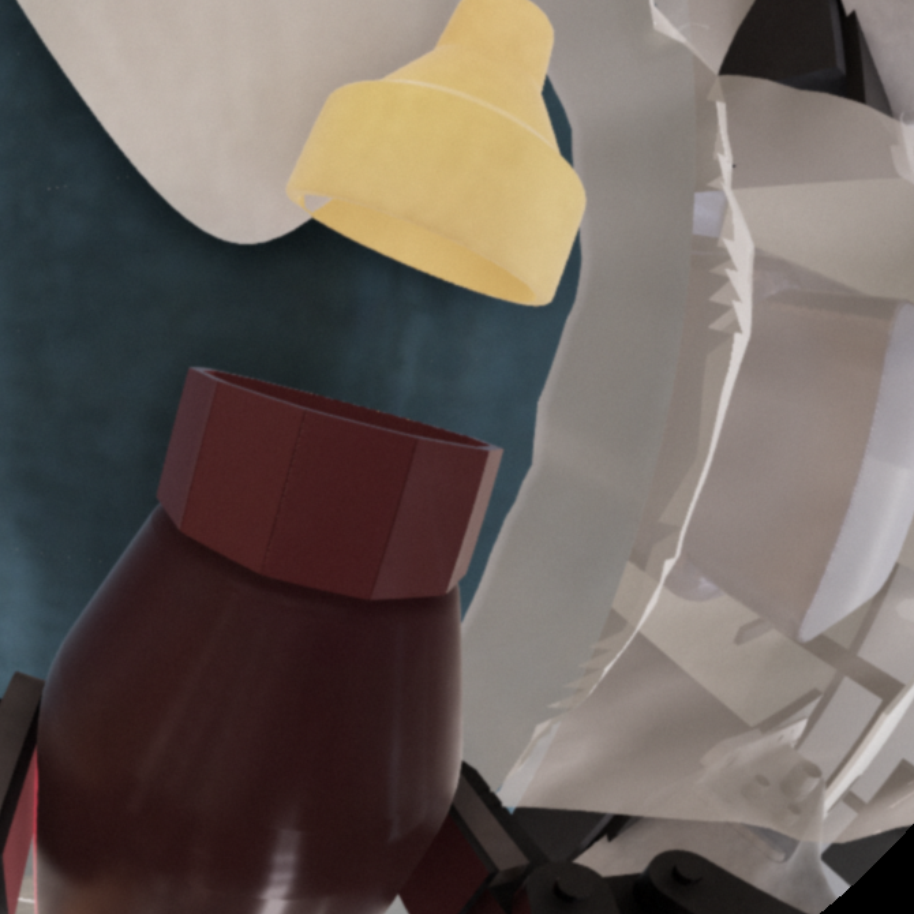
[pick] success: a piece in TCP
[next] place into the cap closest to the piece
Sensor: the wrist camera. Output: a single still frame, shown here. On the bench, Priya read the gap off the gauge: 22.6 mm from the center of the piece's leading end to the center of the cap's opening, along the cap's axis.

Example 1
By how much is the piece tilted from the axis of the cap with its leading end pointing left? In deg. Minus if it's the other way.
+9

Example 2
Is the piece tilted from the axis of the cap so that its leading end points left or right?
left

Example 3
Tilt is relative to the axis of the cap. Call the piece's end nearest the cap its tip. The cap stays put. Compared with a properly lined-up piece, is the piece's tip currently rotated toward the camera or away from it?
The tip is rotated 7° away from the camera.

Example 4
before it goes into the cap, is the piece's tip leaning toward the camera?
no

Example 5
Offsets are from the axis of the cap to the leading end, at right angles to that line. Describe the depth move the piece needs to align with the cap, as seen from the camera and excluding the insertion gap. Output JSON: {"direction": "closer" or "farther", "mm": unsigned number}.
{"direction": "farther", "mm": 18.4}
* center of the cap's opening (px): (415, 251)
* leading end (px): (346, 408)
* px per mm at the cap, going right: 6.7
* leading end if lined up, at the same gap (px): (356, 389)
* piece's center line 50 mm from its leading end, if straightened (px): (206, 703)
